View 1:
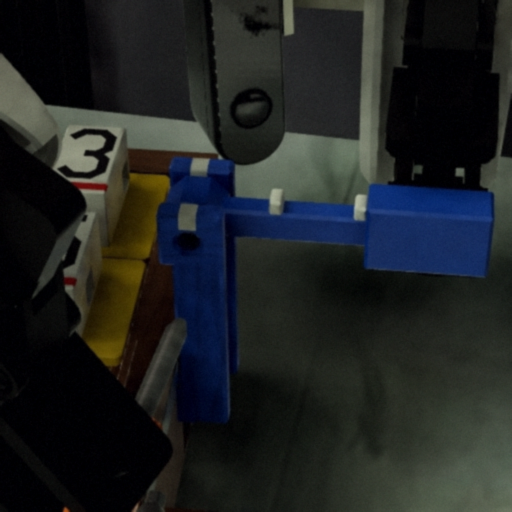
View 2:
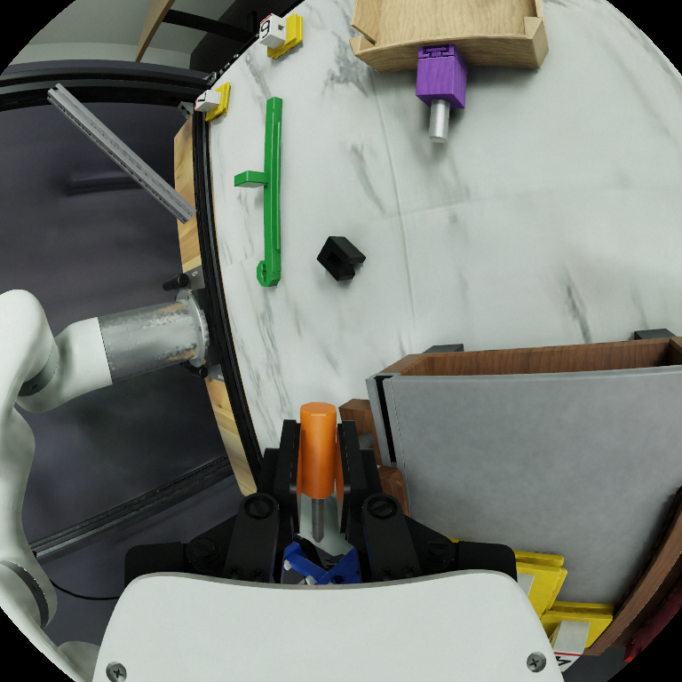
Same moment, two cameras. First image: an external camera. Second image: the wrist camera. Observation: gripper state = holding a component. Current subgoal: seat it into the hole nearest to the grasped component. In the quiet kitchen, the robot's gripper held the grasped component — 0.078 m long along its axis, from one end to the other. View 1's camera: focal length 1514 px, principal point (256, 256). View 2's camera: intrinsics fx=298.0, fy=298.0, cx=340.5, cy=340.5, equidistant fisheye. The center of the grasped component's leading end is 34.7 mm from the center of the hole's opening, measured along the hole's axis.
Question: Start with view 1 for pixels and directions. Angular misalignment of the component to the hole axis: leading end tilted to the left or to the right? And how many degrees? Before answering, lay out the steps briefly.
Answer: Leading end at (181, 320)
20 mm back along its center line: (156, 378)
If it were straight, that would be at (168, 371)
The difference has a component of 10.1 px to the left
At about 3.87 px/mm, that's 10.1 / 3.87 = 2.6 mm
Its back end leans asin(2.6 / 20) = 7° that way, so its leading end points to the right
So: 7 deg right
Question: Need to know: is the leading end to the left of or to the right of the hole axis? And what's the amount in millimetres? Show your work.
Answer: Leading end at (181, 320), hole at (188, 243)
Gap along the axis ≈ 34.7 mm
Pushed straight in, it lands at (200, 241)
Its miss has a component of 11.4 px to the right
Scale that way ≈ 3.5 px/mm
Offset = 11.4 / 3.5 = 3.3 mm
So: 3.3 mm right
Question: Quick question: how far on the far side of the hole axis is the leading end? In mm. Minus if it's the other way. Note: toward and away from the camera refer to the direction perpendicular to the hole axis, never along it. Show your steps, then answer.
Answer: View 1: leading end at (181, 320), hole at (188, 243)
View 2: leading end at (318, 541), hole at (338, 578)
Let g be the gap along the axis, d the offset away from view 1's camera, and s the offset to the right in view 1
s ≈ 3.3 mm
In view 1 it looks 20.4 mm out along the axis: 0.63 g + 0.77 d = 20.4
In view 2 it looks -3.1 mm across the axis (right is positive): 0.94 d - 0.35 s = -3.1
Solving: g = 34.9 mm, d = -2.1 mm
So: -2.1
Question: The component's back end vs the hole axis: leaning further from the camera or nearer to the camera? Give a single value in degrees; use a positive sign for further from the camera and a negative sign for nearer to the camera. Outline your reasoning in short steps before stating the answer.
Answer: Leading end at (181, 320)
20 mm back along its center line: (156, 378)
If it were straight, that would be at (168, 371)
The difference has a component of 10.9 px further from the camera
At about 2.77 px/mm, that's 10.9 / 2.77 = 3.9 mm
Its back end leans asin(3.9 / 20) = 11° that way, so its leading end points nearer to the camera
So: 11
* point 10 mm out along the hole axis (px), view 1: (182, 265)
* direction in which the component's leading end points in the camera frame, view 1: [0.29, -0.72, 0.63]
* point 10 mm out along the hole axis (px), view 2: (334, 568)
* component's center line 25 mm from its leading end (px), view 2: (317, 506)
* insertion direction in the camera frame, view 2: [0.20, 0.97, 0.14]
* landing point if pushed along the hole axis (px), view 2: (332, 577)
